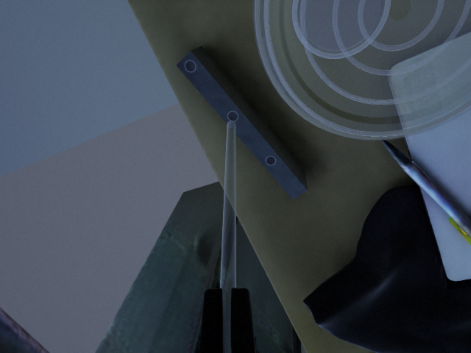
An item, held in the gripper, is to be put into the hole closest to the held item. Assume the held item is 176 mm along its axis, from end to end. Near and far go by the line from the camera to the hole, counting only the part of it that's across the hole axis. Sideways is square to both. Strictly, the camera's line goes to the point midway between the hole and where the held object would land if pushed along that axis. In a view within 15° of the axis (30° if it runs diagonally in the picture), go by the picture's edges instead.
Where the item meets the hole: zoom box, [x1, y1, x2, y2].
[180, 70, 280, 170]
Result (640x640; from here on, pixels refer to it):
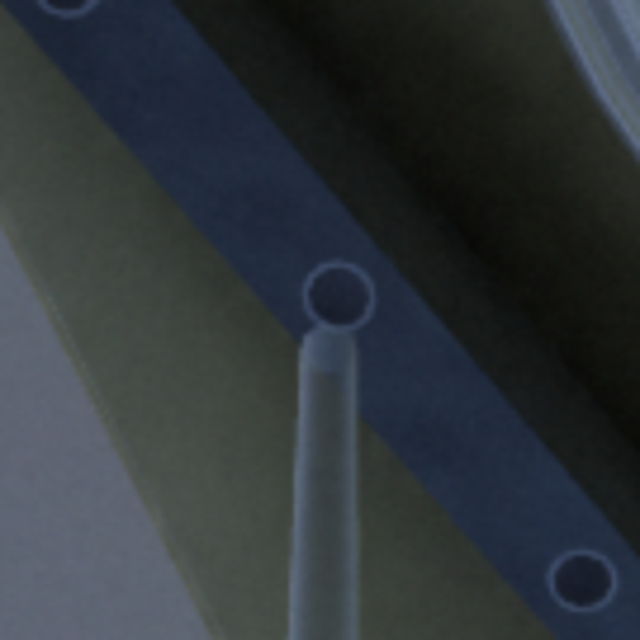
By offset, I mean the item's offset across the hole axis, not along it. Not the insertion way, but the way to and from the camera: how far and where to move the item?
4 mm closer to the camera
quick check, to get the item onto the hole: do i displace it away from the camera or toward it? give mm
toward the camera, 4 mm
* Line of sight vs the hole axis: 19°
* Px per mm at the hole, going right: 9.2
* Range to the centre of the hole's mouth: 21.6 cm
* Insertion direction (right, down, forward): [0.13, -0.48, 0.87]
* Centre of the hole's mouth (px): [339, 297]
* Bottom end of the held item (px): [329, 348]
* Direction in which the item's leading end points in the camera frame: [0.00, -0.62, 0.78]
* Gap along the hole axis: 4 mm
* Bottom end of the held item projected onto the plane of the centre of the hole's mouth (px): [333, 337]
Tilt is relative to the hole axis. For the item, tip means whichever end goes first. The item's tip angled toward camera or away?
toward
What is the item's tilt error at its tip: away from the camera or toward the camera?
The tip is off by 6° toward the camera.
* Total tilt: 12°
